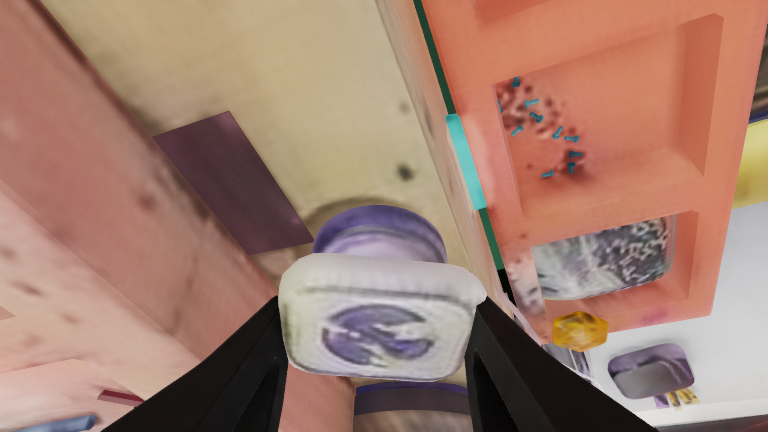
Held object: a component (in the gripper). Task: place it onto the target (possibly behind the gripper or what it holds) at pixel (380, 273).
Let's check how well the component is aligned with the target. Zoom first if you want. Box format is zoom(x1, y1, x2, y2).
zoom(260, 120, 560, 420)
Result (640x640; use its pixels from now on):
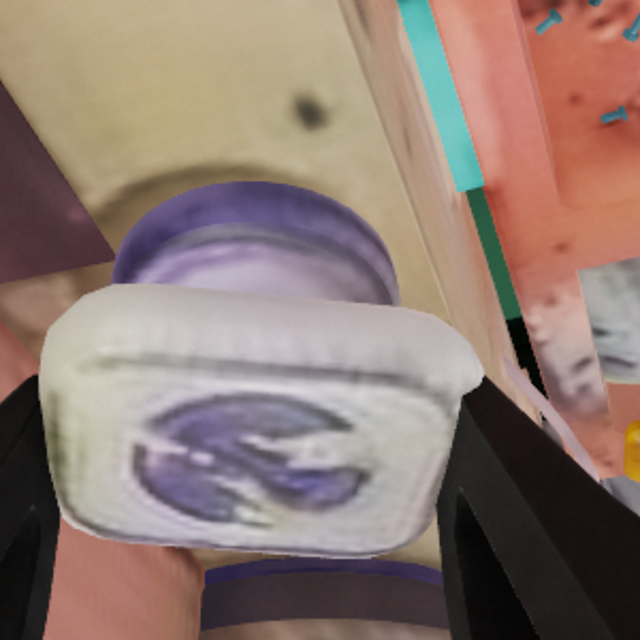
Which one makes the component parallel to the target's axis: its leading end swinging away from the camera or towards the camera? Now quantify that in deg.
1 deg towards
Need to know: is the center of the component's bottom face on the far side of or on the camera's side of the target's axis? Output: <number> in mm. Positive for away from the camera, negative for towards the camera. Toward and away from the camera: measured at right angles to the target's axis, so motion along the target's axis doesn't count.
3.6
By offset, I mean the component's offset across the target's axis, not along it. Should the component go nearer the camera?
Yes
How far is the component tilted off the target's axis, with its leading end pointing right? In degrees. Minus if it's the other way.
0
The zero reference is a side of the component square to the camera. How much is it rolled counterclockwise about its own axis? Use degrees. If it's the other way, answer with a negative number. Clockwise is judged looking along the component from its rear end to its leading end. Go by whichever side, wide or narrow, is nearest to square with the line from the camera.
-6
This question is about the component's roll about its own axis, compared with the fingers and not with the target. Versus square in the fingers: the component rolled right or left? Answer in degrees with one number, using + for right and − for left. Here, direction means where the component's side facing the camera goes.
7
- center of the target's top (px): (256, 326)
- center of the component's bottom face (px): (254, 393)
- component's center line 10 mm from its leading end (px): (253, 467)
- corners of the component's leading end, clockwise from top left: (63, 265), (482, 305), (403, 493), (65, 466)
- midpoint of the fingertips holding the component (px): (247, 406)
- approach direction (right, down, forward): [0.00, -0.69, 0.73]
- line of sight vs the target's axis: 51 deg
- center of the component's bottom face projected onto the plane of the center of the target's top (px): (255, 345)
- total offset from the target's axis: 3.6 mm
